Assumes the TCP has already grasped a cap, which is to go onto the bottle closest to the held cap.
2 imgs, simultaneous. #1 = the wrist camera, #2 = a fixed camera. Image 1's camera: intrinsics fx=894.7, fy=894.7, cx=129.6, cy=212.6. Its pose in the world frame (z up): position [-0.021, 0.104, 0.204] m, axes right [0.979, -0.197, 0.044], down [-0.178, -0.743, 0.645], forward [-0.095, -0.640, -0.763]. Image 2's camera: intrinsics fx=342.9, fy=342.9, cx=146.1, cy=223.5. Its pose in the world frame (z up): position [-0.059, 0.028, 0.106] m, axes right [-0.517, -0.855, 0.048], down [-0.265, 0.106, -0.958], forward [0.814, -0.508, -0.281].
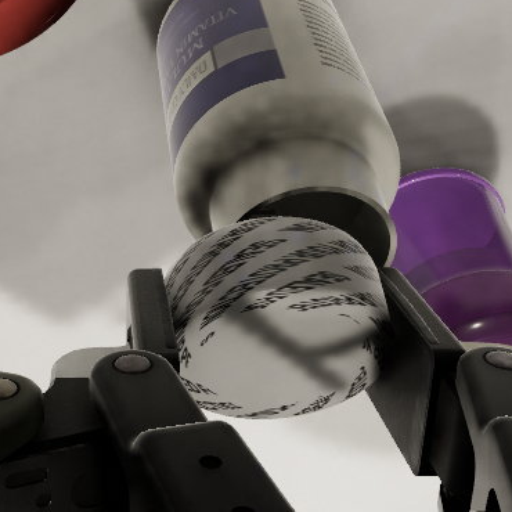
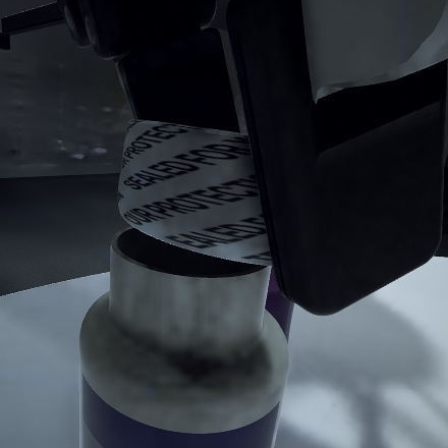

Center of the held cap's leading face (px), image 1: (266, 287)
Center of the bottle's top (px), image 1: (307, 255)
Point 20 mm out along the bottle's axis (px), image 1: (330, 334)
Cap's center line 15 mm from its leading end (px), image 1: (277, 355)
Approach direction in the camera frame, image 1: [-0.04, -0.65, 0.76]
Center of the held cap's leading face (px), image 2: (221, 225)
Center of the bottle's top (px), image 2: (189, 243)
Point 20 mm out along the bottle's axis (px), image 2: (198, 147)
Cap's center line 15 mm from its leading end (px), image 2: (239, 143)
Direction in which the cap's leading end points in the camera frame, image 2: [-0.15, 0.95, 0.26]
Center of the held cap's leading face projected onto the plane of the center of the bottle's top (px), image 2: (218, 258)
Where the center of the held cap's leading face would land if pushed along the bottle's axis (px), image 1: (260, 263)
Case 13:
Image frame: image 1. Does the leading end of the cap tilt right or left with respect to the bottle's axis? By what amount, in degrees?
Right, 3 degrees
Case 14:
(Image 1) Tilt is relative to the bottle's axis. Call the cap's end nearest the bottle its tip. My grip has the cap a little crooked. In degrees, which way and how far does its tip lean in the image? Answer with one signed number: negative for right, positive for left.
-3°
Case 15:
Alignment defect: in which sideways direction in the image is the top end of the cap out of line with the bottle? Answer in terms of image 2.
Right
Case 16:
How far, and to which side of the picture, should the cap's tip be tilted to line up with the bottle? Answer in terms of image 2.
6° to the right
